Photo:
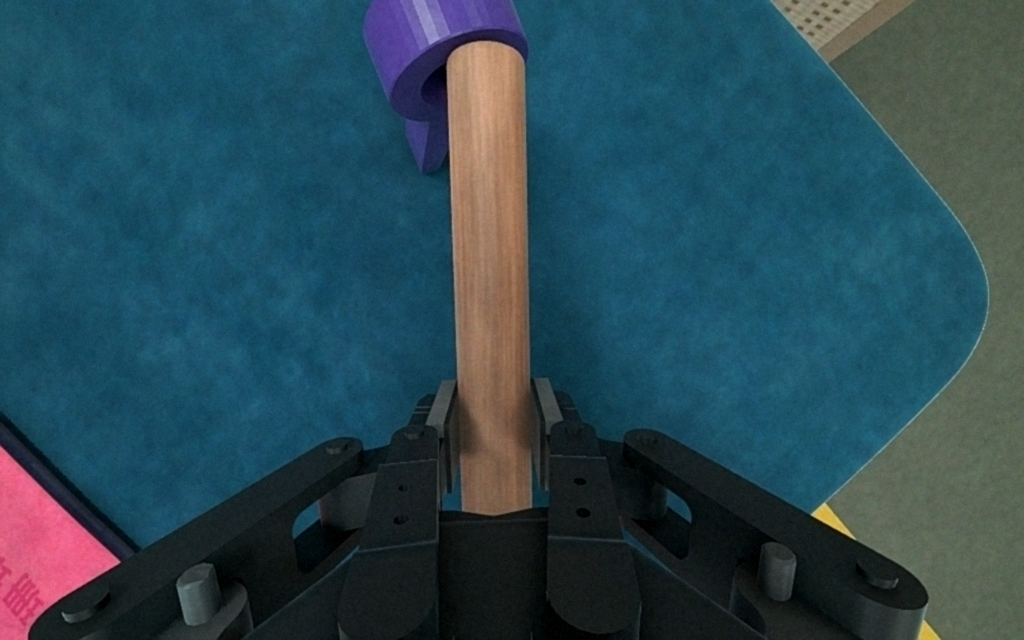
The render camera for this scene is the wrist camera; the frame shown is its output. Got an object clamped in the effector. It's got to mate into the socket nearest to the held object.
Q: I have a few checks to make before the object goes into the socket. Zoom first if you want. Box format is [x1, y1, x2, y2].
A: [240, 0, 690, 450]
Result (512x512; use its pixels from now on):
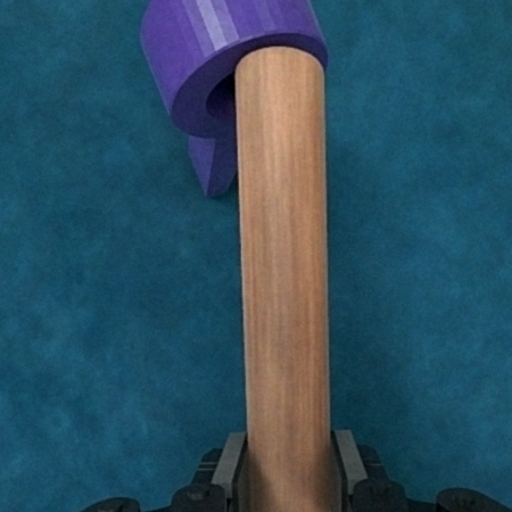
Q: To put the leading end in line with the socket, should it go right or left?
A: left
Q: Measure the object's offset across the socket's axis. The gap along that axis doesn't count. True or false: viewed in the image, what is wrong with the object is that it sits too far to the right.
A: True
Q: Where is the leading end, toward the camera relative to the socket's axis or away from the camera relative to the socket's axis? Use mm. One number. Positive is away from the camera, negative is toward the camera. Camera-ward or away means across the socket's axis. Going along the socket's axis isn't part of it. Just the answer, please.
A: -16.2
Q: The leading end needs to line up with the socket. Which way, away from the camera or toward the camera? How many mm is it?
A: 16.2 mm away
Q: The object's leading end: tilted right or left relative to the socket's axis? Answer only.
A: right
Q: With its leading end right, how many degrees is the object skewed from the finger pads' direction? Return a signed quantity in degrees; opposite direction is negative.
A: 0
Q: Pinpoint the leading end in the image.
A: (279, 66)
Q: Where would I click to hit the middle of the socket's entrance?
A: (251, 93)
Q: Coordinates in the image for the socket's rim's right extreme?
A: (295, 72)
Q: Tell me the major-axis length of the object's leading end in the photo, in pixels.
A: 85
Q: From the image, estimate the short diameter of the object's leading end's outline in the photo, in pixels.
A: 44
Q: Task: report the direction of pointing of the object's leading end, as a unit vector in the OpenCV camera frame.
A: [-0.02, -0.99, -0.10]
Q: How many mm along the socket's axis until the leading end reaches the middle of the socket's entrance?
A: 4.8 mm
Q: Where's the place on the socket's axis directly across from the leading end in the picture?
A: (256, 107)
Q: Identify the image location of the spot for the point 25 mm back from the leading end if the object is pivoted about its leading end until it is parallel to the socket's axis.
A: (312, 151)
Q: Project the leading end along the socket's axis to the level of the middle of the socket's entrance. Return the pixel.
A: (273, 50)
